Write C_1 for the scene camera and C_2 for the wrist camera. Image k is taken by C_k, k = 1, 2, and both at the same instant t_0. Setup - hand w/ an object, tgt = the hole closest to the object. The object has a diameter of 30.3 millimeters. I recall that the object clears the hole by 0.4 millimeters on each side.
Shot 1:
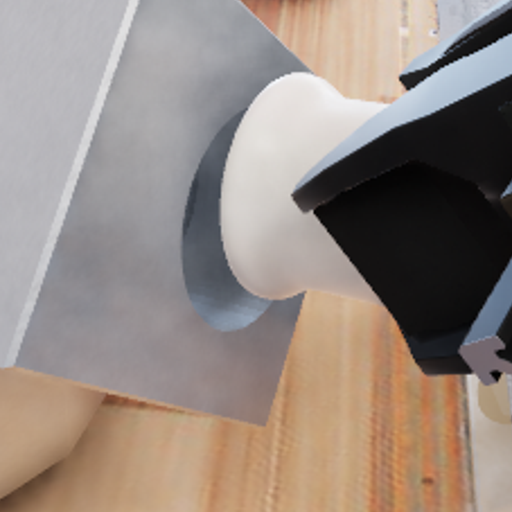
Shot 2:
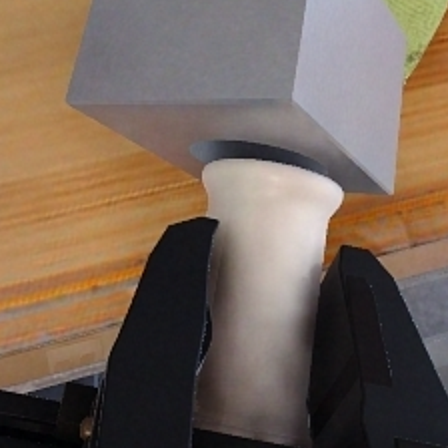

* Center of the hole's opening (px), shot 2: x=257, y=162
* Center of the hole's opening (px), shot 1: x=250, y=218
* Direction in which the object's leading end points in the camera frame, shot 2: [0.20, -0.91, 0.36]

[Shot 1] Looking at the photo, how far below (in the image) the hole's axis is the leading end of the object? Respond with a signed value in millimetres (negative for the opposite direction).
-5.3

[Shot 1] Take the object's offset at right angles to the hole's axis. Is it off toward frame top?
Yes
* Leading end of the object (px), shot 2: x=272, y=178

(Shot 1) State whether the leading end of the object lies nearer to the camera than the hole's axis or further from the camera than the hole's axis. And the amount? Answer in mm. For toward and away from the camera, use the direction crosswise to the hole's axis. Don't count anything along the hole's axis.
Nearer, 0.5 mm
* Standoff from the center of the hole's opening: 3.8 mm
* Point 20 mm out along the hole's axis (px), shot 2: x=242, y=252
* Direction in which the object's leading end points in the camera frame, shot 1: [-0.87, -0.18, 0.45]
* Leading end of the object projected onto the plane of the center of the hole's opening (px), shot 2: x=275, y=161
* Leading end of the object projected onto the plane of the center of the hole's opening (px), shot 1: x=255, y=180
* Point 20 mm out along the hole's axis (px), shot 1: x=381, y=246
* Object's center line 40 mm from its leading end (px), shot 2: x=242, y=377

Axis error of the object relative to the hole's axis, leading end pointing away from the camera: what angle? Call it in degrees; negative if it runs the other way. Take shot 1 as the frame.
0

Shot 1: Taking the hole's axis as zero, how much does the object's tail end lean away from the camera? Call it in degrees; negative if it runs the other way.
0
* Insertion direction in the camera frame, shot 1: [-0.87, -0.18, 0.46]
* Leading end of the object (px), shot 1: x=280, y=185
